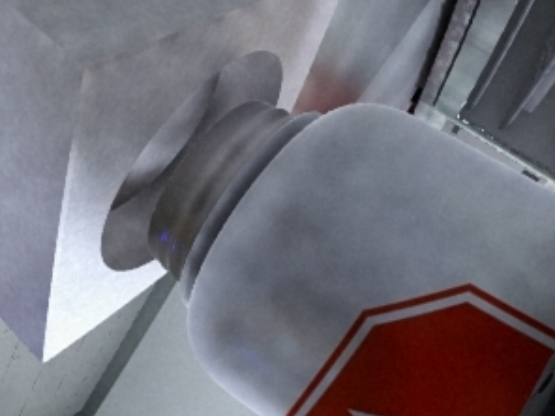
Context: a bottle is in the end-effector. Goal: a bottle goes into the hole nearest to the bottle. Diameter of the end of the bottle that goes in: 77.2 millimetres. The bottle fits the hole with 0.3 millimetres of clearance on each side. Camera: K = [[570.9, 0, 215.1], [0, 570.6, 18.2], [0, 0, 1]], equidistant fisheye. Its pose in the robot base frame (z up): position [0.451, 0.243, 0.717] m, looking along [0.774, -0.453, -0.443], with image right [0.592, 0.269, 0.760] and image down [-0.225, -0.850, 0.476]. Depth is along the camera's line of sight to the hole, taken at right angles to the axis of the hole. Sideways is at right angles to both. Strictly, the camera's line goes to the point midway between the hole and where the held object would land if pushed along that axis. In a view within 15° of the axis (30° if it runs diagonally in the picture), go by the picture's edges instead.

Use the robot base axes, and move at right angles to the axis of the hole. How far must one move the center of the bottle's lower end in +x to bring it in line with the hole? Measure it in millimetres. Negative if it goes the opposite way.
-4.3
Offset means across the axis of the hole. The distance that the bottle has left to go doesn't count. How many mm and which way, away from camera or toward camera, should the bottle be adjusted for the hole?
7.2 mm toward the camera.
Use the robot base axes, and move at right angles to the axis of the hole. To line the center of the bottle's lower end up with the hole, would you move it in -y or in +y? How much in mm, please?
+y, 5.9 mm
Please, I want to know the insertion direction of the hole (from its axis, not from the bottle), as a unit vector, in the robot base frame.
[0.00, 0.00, -1.00]
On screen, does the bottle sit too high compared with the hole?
No
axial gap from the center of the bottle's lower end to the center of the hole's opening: 3.7 mm
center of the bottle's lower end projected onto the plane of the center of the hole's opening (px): (204, 175)
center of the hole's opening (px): (200, 167)
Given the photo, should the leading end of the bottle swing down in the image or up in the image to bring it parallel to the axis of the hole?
up
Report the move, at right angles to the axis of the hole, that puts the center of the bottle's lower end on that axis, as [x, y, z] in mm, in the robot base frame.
[-4.3, 5.9, 0.0]
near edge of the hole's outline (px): (156, 132)
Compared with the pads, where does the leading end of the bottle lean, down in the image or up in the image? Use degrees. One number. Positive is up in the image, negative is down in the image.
0
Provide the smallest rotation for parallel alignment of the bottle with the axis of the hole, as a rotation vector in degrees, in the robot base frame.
[4, 1, 0]
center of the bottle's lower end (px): (213, 182)
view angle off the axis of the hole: 71°
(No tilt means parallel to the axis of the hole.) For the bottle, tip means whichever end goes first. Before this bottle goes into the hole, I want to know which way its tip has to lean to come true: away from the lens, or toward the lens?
Toward the lens
